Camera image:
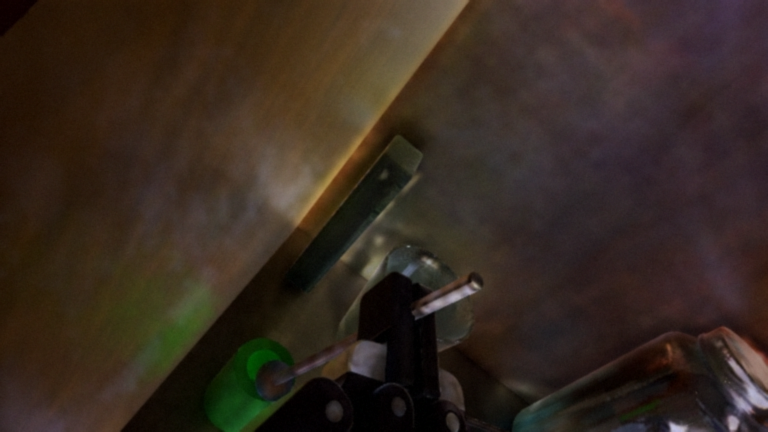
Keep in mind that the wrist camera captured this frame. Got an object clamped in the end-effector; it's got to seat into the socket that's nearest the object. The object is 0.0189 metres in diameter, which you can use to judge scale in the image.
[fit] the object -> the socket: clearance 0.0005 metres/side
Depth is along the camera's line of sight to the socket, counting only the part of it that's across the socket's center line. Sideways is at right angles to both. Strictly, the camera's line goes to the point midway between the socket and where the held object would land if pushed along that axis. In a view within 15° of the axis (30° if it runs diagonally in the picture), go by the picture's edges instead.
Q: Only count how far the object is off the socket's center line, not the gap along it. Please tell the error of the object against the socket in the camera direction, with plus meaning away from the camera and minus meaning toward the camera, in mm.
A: -4.6 mm
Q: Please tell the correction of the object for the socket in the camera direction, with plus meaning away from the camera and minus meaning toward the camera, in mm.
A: +4.6 mm
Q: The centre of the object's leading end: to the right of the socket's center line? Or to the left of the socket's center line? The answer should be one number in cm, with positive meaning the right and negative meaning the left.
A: 0.68
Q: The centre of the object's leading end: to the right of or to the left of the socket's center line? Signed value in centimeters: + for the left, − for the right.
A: -0.68
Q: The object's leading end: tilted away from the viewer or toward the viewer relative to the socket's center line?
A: away
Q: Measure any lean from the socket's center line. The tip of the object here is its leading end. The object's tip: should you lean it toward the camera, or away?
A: toward
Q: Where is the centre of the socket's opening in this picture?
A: (266, 368)
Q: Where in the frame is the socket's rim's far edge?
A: (278, 356)
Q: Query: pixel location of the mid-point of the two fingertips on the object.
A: (396, 291)
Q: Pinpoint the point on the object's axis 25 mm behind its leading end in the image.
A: (296, 369)
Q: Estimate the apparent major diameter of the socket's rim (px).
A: 40
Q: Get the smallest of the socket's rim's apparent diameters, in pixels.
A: 36
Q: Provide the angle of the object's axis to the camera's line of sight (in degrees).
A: 25
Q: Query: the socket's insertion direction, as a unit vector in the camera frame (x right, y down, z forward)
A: [-0.57, 0.63, 0.52]
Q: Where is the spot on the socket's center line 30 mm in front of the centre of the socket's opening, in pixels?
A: (294, 339)
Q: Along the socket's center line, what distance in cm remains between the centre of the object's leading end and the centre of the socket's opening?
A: 0.44 cm
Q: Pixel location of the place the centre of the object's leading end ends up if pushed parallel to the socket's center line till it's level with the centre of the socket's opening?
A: (269, 384)
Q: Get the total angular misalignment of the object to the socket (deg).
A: 13
